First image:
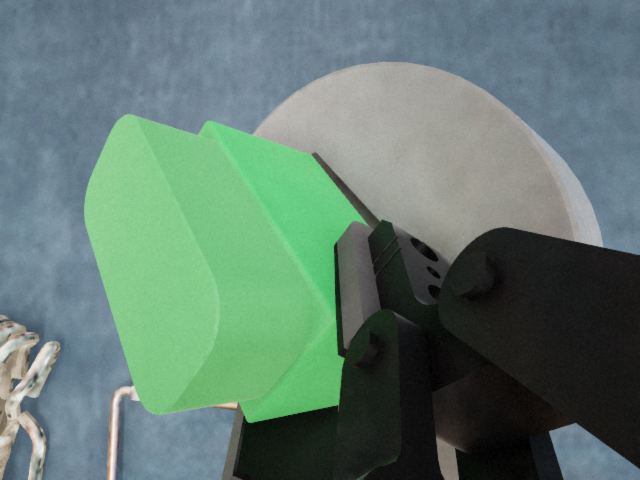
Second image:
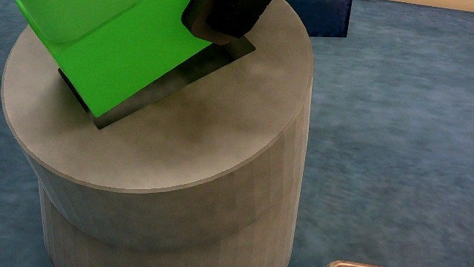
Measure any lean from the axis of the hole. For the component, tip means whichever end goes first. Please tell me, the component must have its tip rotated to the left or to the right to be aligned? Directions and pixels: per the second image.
To the left.
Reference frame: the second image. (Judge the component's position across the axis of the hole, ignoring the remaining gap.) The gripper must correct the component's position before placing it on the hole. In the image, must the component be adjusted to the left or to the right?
To the right
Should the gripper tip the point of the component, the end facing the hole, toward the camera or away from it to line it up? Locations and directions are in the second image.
Toward the camera
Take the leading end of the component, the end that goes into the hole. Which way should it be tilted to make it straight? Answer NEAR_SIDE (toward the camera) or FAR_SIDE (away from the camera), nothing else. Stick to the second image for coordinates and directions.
NEAR_SIDE
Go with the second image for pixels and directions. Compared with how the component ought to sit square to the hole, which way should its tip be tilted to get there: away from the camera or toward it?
Toward it
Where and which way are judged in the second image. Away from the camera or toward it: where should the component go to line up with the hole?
Toward it
